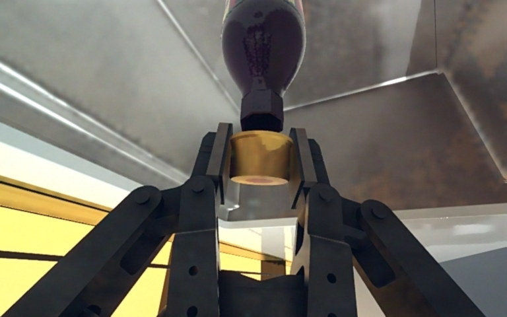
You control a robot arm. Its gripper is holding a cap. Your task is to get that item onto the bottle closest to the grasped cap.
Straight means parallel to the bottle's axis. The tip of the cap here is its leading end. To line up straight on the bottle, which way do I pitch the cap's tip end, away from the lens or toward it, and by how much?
Away from the lens, 14°
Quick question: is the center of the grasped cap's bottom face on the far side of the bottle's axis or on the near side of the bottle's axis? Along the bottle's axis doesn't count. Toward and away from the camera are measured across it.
near side
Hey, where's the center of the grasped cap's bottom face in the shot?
x=260, y=142
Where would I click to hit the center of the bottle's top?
x=262, y=125
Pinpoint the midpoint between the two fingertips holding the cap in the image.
x=260, y=146
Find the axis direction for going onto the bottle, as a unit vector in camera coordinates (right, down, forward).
[0.03, -0.88, 0.48]
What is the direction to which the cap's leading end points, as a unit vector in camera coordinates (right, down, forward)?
[0.05, -0.97, 0.25]
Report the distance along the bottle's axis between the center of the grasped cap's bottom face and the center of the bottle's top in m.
0.0155 m
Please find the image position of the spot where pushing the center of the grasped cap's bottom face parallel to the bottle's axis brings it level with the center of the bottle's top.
x=261, y=119
